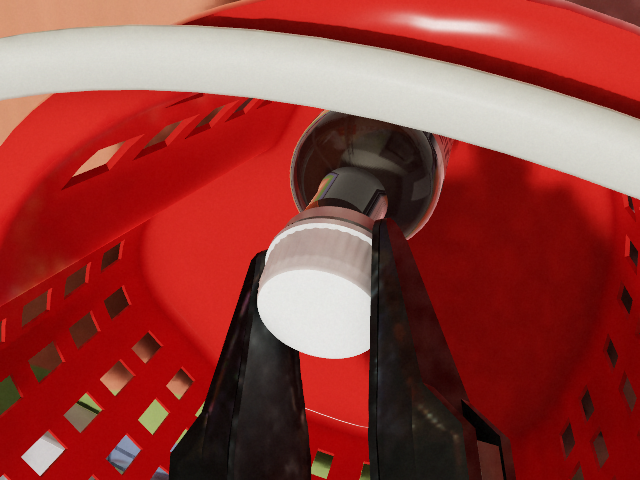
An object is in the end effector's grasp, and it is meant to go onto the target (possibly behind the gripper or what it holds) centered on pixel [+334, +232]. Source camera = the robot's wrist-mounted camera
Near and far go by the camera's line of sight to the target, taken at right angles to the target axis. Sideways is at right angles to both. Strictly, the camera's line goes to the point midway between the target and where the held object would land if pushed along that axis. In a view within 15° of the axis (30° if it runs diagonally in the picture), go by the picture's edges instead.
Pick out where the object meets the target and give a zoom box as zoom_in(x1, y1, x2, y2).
zoom_in(240, 110, 470, 340)
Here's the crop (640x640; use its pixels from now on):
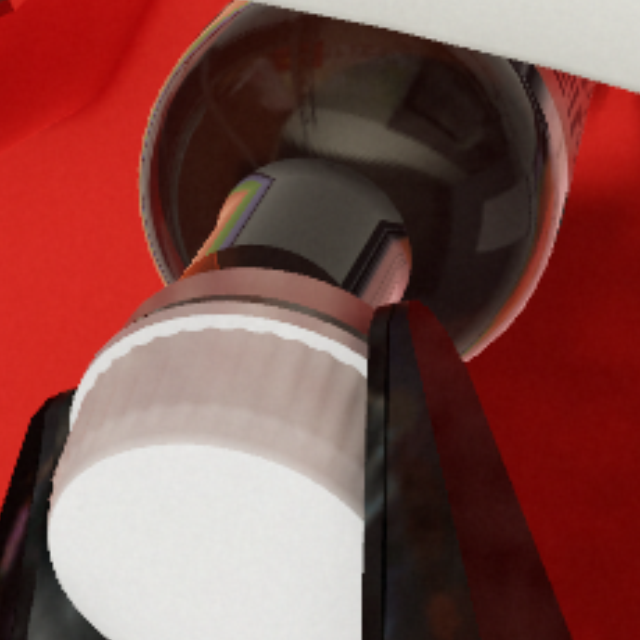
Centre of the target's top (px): (262, 340)
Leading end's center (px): (274, 399)
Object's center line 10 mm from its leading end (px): (239, 511)
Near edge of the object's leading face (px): (341, 283)
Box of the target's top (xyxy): [162, 244, 365, 430]
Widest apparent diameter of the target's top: 208 px
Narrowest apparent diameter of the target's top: 179 px

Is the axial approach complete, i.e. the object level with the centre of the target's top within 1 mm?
No
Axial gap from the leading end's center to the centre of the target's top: 12 mm
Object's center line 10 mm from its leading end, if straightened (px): (234, 479)
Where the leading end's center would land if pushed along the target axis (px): (313, 321)

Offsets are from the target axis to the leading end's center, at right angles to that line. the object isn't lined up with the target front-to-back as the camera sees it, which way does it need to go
back, away from the camera

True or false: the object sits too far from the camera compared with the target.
False

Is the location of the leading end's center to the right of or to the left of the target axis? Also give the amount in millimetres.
2 mm right

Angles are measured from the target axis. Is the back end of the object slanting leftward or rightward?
It slants rightward.

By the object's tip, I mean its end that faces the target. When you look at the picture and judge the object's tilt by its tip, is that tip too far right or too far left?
The tip is too far left.

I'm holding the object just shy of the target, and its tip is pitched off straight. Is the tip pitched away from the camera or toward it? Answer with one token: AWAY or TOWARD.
TOWARD

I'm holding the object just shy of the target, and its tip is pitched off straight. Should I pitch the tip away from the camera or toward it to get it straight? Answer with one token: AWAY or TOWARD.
AWAY
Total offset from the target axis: 4 mm
